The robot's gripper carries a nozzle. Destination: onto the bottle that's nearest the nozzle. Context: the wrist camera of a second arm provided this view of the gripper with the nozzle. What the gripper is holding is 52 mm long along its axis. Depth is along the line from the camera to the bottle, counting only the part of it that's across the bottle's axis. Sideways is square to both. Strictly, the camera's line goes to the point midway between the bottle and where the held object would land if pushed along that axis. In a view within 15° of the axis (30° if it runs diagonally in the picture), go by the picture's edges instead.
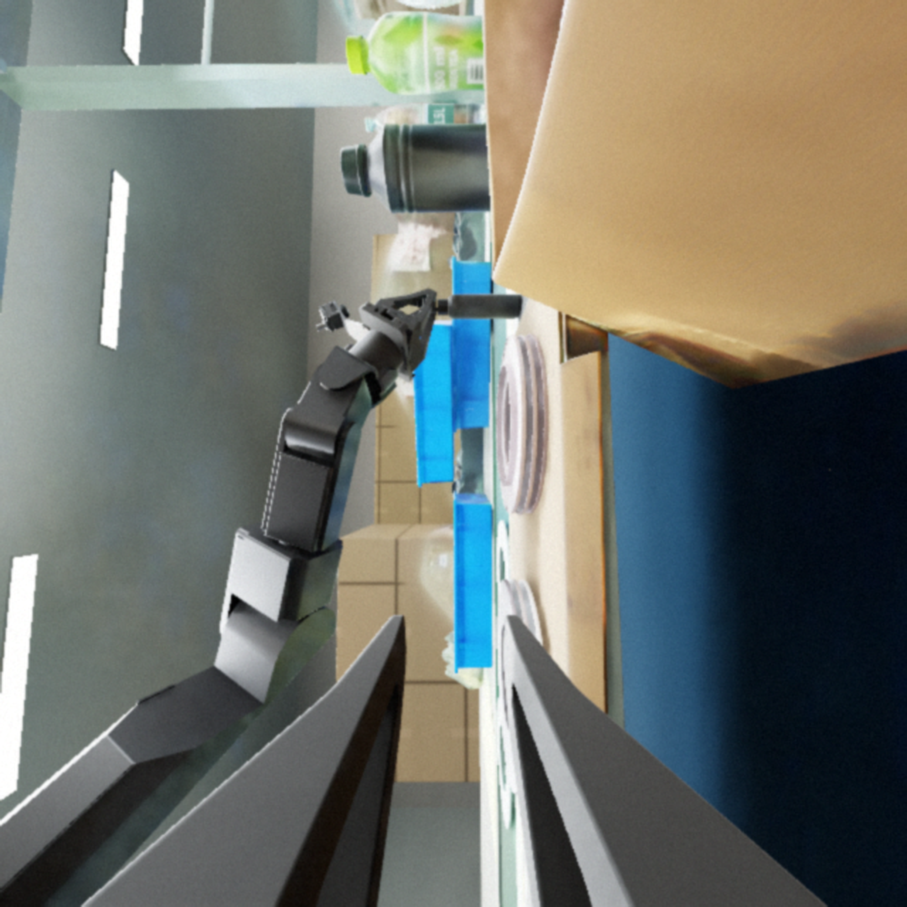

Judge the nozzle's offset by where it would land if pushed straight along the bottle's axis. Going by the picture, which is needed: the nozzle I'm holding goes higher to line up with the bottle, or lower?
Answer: lower

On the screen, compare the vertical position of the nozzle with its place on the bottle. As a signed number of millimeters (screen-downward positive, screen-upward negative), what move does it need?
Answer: +6.3 mm
